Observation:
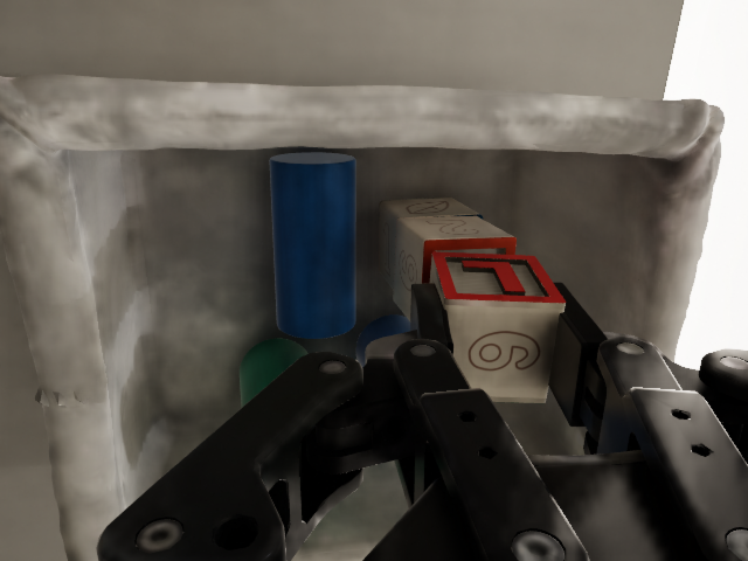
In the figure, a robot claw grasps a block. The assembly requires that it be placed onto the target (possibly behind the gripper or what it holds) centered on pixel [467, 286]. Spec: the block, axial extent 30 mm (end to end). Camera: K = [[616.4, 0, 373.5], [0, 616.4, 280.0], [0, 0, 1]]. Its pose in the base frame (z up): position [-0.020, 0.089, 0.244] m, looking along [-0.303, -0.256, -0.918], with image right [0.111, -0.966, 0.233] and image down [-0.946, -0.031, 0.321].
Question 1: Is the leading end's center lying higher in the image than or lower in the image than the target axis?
Lower
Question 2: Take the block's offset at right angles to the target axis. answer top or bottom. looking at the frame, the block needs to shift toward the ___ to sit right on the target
top
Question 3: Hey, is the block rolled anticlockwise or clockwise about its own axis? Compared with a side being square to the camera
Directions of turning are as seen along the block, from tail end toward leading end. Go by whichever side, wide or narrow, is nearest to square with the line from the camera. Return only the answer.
Clockwise
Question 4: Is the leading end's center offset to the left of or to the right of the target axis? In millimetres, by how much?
Right, 0.5 mm
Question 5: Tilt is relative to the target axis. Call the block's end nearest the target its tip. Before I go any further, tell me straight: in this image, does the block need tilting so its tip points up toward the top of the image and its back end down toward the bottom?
No
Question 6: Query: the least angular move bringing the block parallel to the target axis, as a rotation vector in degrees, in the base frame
[12, 7, 0]
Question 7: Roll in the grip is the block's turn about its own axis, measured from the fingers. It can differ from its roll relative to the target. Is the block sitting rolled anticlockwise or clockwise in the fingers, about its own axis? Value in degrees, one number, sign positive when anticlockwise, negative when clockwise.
-3
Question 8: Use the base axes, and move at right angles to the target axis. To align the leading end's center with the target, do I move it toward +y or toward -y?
+y
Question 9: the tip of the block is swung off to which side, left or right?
right
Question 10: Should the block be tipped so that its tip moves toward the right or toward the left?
Its tip should move toward the left.
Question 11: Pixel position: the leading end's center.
(477, 299)
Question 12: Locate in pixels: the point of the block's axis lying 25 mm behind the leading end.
(493, 344)
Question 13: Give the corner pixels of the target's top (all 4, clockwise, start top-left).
(424, 240), (517, 236), (507, 329), (418, 335)
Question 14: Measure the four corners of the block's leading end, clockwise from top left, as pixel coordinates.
(431, 251), (534, 255), (519, 345), (423, 341)
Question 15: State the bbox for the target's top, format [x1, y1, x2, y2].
[418, 236, 517, 335]
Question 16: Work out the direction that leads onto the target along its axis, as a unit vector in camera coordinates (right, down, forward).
[-0.23, -0.32, 0.92]
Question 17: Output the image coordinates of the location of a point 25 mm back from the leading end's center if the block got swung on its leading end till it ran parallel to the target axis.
(515, 334)
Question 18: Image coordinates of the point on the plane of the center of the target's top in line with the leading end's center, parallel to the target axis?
(468, 292)
